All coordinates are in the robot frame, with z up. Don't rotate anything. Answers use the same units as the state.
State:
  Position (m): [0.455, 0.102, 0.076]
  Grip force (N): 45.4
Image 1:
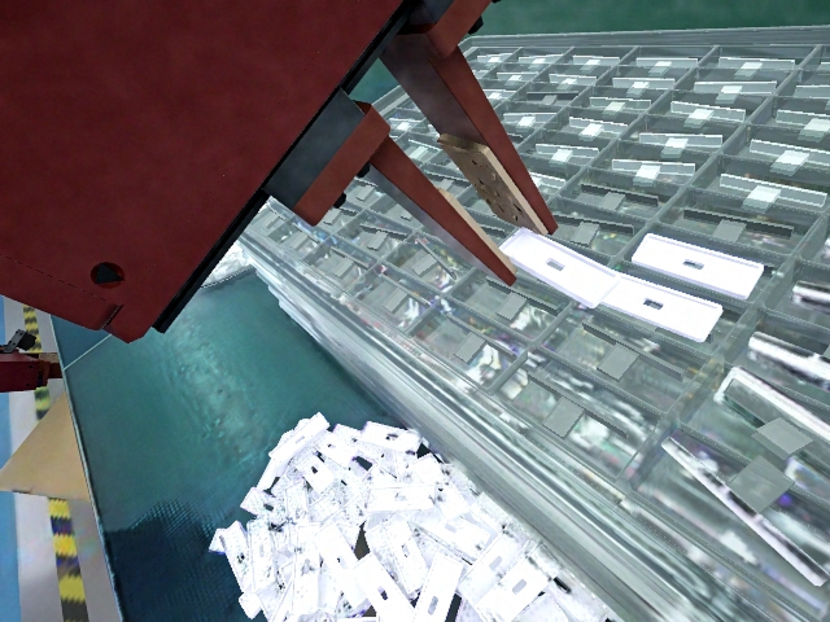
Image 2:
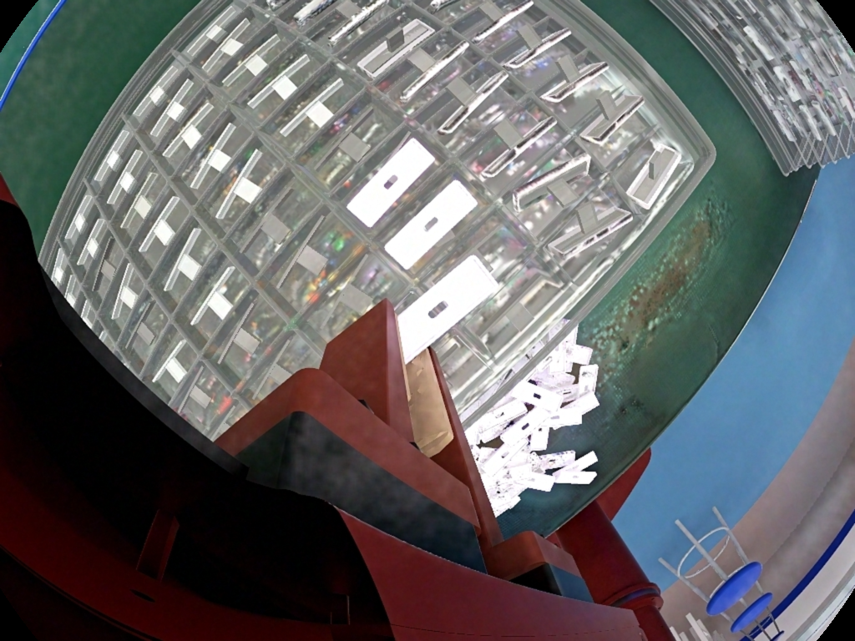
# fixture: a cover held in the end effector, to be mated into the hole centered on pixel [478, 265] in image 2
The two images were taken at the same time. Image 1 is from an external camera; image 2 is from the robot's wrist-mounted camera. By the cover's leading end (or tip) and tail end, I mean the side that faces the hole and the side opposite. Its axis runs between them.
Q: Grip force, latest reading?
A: 45.4 N
